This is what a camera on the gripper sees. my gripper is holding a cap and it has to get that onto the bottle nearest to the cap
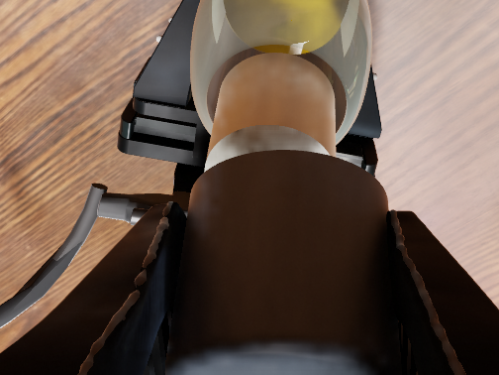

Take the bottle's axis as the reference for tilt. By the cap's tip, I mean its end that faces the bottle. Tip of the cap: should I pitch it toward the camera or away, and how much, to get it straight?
Away, 15°

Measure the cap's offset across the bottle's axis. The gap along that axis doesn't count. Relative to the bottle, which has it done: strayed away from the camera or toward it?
toward

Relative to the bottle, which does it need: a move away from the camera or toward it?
away

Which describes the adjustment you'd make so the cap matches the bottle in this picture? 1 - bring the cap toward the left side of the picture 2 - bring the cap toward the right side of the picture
1

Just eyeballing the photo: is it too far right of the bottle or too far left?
It's too far right.
